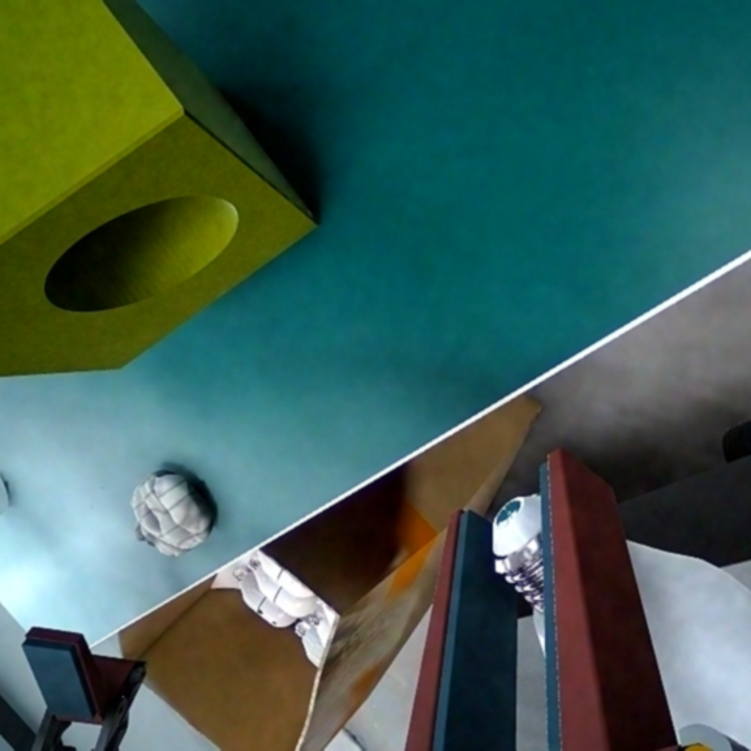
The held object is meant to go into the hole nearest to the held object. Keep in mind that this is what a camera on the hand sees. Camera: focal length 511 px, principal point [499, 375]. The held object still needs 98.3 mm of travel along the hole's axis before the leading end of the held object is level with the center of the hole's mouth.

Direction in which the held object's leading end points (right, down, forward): [-0.67, -0.72, -0.19]
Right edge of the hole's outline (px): [235, 209]

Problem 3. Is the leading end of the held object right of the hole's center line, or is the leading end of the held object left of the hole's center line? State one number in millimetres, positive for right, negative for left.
29

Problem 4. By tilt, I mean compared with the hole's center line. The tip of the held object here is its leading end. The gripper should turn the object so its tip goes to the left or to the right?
So the tip goes to the right.

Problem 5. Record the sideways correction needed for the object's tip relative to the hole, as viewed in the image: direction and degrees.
Right, 8°
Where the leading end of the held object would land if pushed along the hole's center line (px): [255, 179]

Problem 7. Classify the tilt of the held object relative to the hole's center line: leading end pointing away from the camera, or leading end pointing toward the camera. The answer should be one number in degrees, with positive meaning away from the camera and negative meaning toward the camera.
-4

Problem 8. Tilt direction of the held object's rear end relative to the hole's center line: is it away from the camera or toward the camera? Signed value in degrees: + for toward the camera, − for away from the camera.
-4
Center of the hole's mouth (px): [152, 256]
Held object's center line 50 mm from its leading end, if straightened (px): [622, 663]
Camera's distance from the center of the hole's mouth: 14.6 cm
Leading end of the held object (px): [506, 511]
